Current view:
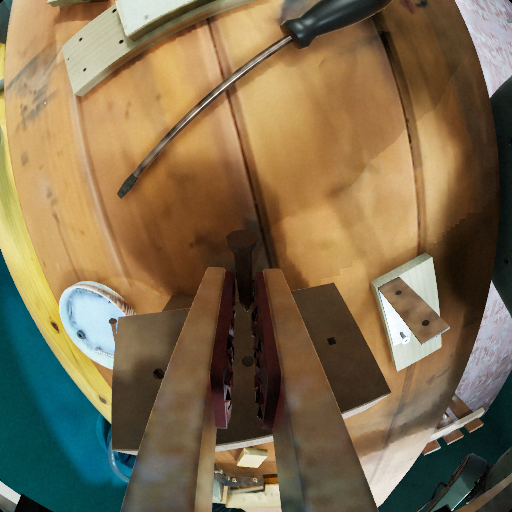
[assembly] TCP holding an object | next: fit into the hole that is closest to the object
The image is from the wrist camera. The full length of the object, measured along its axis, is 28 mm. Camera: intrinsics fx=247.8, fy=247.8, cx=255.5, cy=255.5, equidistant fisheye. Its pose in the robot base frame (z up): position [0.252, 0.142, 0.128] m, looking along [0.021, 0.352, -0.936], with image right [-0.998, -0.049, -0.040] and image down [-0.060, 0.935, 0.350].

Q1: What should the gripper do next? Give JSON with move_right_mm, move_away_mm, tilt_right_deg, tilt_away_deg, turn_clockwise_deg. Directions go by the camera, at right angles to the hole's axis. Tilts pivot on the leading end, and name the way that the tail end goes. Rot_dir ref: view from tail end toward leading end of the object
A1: {"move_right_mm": -0.2, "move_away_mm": -5.0, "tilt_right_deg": 1, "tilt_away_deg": -5, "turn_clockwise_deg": 0}
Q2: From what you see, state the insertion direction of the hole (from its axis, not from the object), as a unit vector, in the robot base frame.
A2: [-0.02, 0.93, -0.37]
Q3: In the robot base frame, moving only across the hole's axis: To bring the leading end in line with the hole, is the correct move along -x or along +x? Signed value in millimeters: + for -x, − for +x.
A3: +0.4
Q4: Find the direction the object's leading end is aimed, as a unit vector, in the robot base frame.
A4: [-0.05, 0.96, -0.29]
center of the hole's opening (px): [247, 361]
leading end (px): [246, 310]
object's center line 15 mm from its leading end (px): [244, 276]
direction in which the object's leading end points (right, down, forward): [0.02, 0.80, 0.61]
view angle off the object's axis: 40°
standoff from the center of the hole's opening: 29.0 mm
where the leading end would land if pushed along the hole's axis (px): [247, 350]
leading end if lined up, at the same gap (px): [246, 324]
